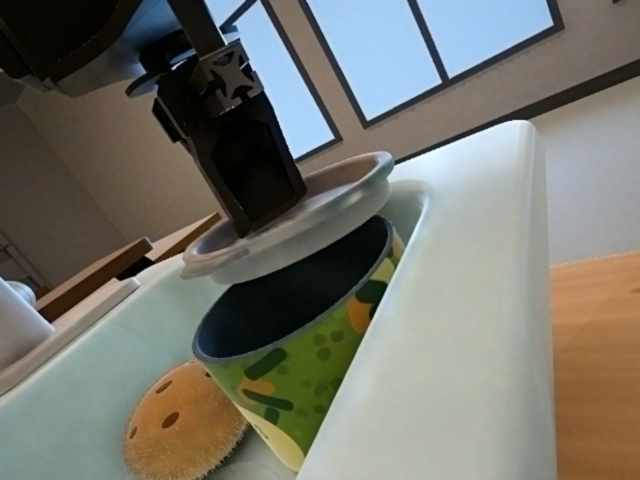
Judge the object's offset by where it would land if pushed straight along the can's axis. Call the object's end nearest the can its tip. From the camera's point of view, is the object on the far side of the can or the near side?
The far side
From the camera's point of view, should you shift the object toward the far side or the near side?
The near side
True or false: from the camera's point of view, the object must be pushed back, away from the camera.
False
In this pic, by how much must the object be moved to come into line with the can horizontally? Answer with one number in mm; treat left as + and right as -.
+9.6 mm
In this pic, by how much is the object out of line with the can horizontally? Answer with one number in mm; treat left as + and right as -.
-9.6 mm
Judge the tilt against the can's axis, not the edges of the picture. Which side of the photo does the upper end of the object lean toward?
The right.
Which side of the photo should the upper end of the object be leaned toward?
The left.
